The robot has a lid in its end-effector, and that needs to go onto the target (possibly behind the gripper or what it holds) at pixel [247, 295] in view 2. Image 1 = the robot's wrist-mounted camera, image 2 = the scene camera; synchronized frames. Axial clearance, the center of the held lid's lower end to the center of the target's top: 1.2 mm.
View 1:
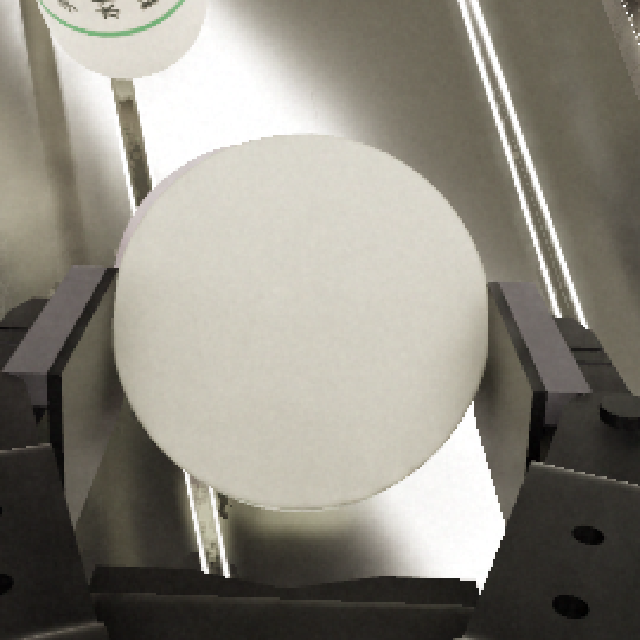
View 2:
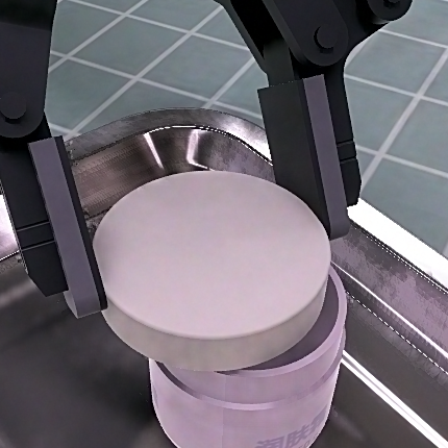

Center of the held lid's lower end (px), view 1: [301, 325]
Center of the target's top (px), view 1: [262, 279]
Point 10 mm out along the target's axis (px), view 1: [259, 262]
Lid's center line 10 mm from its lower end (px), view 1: [300, 311]
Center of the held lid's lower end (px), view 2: [210, 278]
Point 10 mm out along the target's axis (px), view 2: [249, 265]
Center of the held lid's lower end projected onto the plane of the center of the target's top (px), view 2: [210, 282]
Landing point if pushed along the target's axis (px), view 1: [301, 327]

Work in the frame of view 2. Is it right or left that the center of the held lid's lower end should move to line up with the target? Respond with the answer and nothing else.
Right

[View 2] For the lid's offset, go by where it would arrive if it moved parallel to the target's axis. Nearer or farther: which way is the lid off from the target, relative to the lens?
Farther
